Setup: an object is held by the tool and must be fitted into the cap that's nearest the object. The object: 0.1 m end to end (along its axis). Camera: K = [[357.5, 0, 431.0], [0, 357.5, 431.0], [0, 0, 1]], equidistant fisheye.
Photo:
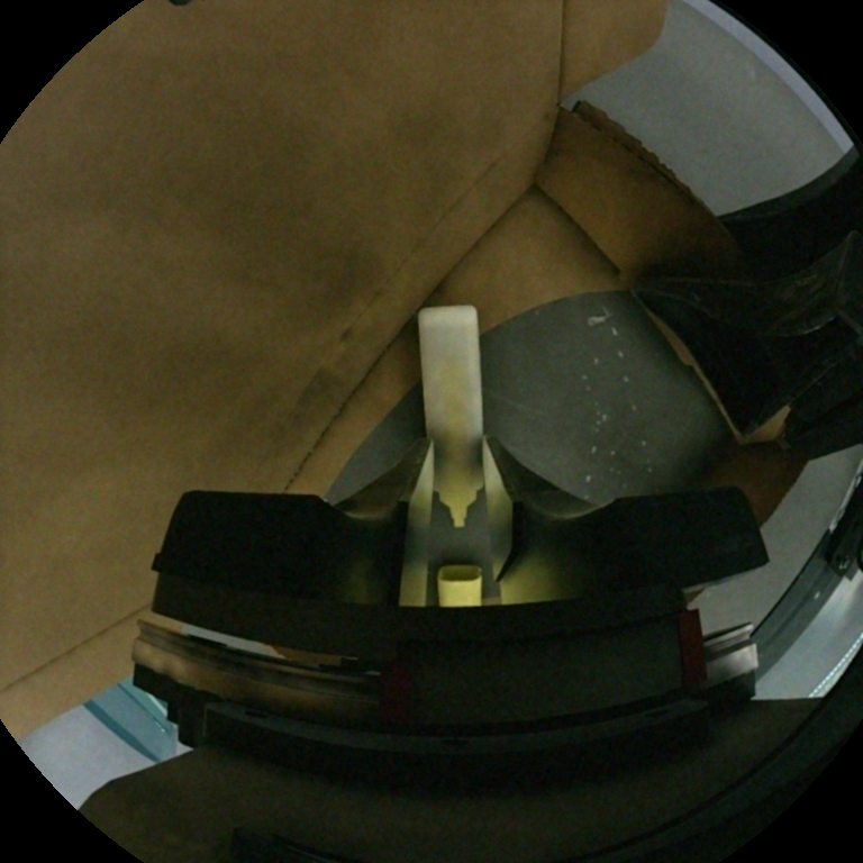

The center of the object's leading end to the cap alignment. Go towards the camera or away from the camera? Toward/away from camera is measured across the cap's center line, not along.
away
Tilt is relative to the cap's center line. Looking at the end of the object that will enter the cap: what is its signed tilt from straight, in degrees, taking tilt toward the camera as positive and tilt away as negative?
-5°
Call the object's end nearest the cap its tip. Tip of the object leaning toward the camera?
No
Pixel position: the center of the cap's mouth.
(459, 573)
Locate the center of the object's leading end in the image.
(459, 525)
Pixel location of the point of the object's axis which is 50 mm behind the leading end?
(454, 427)
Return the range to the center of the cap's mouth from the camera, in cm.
20.0 cm
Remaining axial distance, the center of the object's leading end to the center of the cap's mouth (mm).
35.2 mm
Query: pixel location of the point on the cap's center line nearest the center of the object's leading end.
(458, 517)
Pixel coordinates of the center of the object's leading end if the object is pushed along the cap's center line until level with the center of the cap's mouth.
(460, 582)
